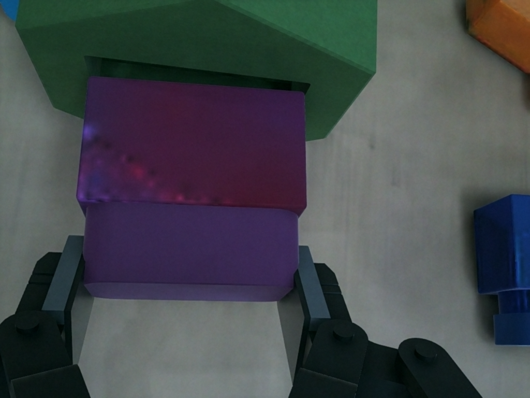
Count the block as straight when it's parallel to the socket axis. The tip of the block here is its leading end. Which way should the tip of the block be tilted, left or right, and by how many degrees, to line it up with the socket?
Right, 3 degrees

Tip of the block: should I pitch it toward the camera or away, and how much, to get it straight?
Toward, 5°

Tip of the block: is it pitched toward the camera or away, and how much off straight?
Away, 5°

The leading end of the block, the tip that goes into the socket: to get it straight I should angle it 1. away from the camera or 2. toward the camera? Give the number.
2
